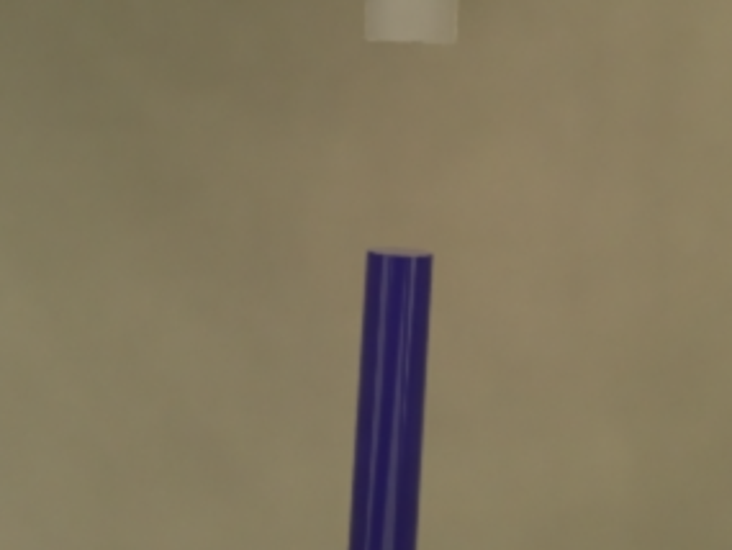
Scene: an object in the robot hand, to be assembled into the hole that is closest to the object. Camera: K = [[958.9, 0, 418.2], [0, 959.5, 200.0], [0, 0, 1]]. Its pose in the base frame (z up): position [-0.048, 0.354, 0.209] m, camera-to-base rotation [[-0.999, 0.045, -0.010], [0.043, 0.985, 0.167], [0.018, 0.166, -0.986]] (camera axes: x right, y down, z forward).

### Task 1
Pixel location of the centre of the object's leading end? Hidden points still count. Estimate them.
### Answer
[399, 251]

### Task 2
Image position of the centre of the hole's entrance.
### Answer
[409, 41]

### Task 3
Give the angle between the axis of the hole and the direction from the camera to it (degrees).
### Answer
89.7°

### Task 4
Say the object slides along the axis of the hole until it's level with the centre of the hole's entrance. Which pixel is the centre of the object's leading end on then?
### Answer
[411, 41]

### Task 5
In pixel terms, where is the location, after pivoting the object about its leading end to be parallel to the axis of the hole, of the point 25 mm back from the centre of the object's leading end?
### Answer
[385, 513]

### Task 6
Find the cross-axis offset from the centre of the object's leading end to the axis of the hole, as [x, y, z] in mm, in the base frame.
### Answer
[0.1, 0.0, -3.5]

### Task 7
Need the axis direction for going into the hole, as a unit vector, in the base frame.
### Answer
[-0.10, -1.00, -0.01]

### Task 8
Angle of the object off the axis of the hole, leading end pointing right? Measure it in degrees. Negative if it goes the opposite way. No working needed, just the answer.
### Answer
0.3

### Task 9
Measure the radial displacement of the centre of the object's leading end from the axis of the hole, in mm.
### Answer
3.5 mm
